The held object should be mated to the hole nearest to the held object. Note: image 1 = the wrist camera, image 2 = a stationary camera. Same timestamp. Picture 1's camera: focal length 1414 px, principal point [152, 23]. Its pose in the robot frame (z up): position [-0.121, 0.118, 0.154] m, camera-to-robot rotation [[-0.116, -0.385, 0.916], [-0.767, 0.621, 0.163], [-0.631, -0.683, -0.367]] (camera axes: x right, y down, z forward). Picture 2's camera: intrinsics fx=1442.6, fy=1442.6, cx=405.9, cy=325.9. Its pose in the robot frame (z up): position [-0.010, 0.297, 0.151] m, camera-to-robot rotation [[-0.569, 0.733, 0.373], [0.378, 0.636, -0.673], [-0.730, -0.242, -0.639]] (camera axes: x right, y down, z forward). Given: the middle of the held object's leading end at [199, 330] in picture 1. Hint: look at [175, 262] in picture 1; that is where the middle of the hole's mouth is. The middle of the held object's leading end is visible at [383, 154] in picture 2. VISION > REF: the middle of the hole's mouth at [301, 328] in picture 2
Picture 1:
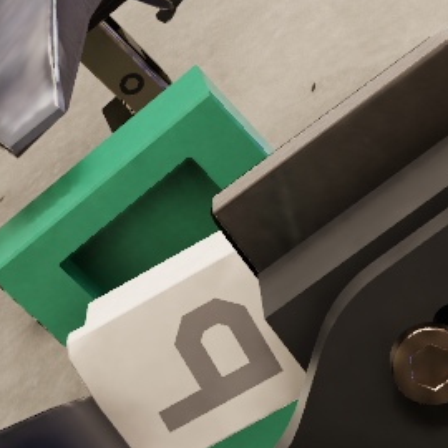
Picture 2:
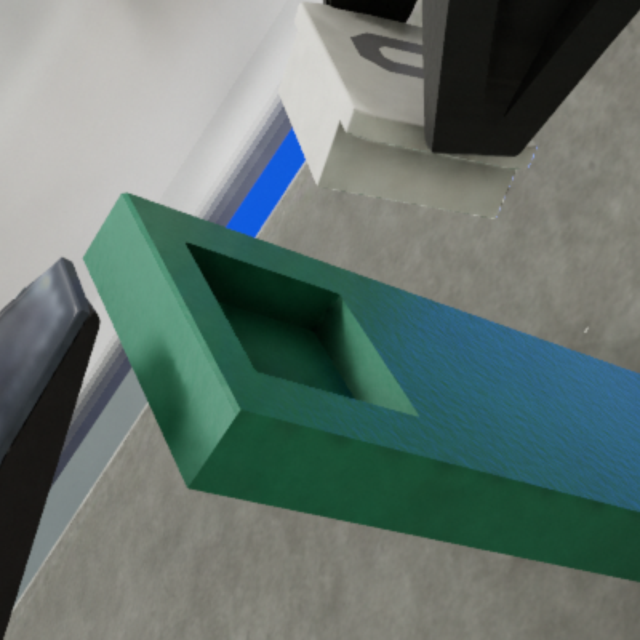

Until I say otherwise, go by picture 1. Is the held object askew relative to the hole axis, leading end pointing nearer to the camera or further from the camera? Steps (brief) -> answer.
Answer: If it were straight, the held object would be seen about 35° from end-on
It's seen about 21° from end-on
Its rear end leans 35 - 21 = 14° nearer to the camera, so its leading end points further from the camera
Answer: Further
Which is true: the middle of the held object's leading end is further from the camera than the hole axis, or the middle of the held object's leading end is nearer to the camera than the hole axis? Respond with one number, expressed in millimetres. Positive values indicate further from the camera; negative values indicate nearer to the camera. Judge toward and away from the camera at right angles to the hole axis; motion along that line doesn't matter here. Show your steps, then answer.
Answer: Picture 1: leading end at [199, 330], hole at [175, 262]
Picture 2: leading end at [383, 154], hole at [301, 328]
Let g be the gap along the axis, d the offset away from picture 1's camera, and s the offset to the right in picture 1
s ≈ 0.1 mm
In picture 1 it looks 9.7 mm out along the axis: 0.53 g + 0.85 d = 9.7
In picture 2 it looks 22.2 mm out along the axis: 0.93 g + 0.11 d + 0.36 s = 22.2
Solving: g = 24.3 mm, d = -3.7 mm
Answer: -3.7
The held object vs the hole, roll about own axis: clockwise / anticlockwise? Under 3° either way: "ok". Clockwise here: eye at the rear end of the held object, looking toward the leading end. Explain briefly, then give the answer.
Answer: Across its leading end, its midline runs from [127, 369] to [272, 289]
Matched to the hole, that would run from [136, 381] to [263, 277]
So it's rolled about 10° clockwise
Answer: Clockwise
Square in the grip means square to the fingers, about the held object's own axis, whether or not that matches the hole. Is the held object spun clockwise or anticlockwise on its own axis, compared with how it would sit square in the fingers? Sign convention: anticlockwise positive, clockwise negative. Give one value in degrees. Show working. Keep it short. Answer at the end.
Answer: Across its leading end, its midline runs from [127, 369] to [272, 289]
Square in the fingers, that would run from [133, 378] to [266, 281]
So it's rolled about 7° clockwise
Answer: -7
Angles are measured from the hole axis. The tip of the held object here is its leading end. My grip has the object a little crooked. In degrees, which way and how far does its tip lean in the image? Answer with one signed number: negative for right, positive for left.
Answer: -5°
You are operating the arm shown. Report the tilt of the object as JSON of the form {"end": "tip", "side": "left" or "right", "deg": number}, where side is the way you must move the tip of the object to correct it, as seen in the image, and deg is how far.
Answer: {"end": "tip", "side": "left", "deg": 5}
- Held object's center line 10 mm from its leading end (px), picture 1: [201, 357]
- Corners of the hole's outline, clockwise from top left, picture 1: [57, 264], [189, 155], [289, 260], [161, 363]
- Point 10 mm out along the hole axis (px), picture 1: [187, 296]
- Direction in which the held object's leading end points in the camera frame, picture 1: [0.01, -0.15, 0.99]
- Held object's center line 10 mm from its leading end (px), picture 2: [411, 78]
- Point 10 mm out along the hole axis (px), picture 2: [344, 265]
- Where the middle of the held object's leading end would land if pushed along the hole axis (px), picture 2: [276, 315]
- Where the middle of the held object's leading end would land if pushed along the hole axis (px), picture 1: [168, 243]
